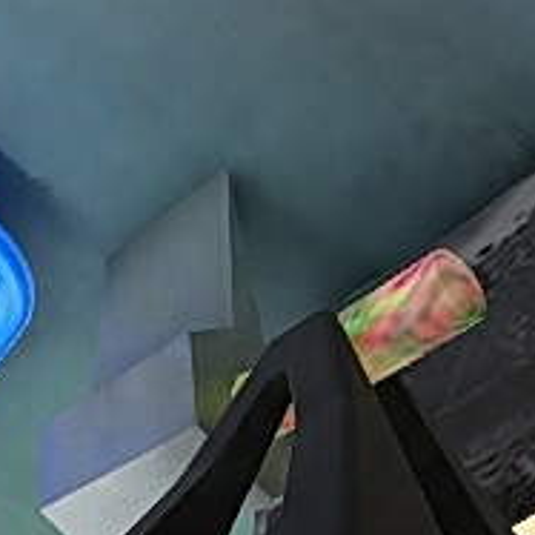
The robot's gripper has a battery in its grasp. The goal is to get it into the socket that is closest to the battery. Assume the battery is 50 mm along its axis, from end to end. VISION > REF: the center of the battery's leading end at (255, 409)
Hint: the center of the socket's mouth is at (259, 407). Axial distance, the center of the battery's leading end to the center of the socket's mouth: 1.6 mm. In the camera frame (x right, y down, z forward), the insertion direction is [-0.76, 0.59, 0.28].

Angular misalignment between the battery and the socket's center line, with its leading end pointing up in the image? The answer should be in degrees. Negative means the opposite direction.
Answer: 0
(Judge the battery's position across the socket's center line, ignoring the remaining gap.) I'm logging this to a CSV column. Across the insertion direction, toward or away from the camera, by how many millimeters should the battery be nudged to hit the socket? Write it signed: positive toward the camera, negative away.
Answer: -4.4
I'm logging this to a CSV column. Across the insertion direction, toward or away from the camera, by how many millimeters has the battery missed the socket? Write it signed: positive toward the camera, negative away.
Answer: 4.4
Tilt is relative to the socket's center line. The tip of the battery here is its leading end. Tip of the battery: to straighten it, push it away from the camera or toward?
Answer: Toward
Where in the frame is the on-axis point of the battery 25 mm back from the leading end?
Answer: (352, 351)
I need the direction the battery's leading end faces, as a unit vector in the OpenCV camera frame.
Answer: [-0.73, 0.59, 0.35]
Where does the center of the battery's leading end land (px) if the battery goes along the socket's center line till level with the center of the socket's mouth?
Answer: (249, 412)
